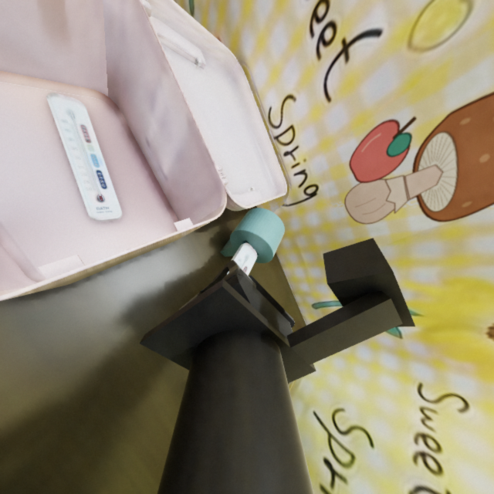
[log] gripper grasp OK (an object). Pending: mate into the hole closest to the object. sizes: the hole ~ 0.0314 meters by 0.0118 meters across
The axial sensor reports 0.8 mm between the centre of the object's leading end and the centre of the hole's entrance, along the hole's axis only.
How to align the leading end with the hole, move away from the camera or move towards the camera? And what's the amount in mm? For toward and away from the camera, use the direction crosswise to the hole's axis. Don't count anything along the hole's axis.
Unclear from this view: somewhere between 7.0 mm towards and 5.0 mm away. I'd look again from closer, or from another side.
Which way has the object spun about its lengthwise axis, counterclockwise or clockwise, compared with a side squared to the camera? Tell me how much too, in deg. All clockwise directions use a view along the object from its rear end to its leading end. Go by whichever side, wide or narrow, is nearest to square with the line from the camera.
Clockwise, 28°
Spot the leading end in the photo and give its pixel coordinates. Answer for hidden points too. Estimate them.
[250, 248]
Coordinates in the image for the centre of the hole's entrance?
[250, 248]
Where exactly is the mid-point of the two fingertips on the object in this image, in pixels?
[238, 271]
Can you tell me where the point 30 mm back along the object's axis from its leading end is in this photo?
[241, 263]
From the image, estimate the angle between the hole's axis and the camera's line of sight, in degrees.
58°
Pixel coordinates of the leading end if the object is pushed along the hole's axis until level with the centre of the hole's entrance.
[250, 247]
